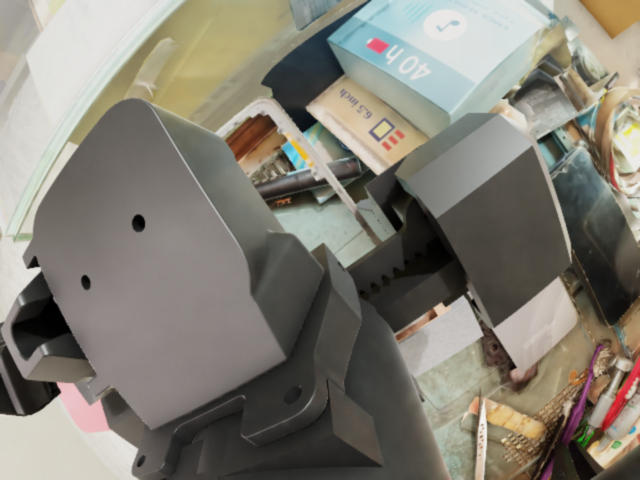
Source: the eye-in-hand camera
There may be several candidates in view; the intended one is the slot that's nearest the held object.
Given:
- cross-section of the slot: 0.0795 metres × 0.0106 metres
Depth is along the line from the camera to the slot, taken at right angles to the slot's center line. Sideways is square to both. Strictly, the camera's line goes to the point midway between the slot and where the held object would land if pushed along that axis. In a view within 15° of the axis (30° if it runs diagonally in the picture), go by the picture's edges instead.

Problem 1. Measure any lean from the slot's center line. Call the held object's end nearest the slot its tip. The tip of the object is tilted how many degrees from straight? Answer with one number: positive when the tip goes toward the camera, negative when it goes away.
+4°
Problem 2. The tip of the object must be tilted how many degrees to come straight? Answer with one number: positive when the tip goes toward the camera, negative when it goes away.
-4°
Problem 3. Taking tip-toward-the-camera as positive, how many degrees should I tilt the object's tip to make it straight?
-4 degrees
